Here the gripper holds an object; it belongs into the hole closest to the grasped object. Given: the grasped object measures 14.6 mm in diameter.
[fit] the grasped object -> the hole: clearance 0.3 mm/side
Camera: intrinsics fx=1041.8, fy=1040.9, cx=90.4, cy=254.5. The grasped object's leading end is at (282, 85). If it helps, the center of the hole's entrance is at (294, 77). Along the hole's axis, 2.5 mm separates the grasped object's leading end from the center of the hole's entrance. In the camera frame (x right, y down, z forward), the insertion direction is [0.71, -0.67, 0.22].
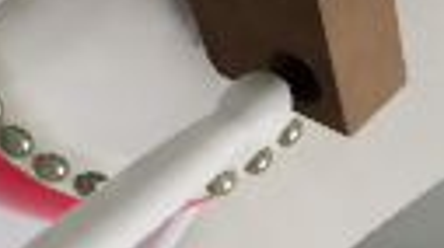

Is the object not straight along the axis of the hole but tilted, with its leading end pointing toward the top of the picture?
No
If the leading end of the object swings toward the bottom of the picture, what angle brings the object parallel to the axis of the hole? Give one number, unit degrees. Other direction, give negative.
-4
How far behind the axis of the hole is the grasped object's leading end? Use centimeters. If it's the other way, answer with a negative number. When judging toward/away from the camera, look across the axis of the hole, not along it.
0.19
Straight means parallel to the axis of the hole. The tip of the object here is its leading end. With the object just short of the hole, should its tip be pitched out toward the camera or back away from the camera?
Out toward the camera
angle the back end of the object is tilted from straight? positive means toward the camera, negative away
+7°
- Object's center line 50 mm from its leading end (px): (120, 213)
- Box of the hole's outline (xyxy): [269, 50, 321, 104]
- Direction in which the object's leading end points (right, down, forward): [0.74, -0.59, 0.33]
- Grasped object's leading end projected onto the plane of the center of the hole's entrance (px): (289, 78)
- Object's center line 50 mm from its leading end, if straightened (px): (125, 232)
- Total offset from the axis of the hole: 0.20 cm
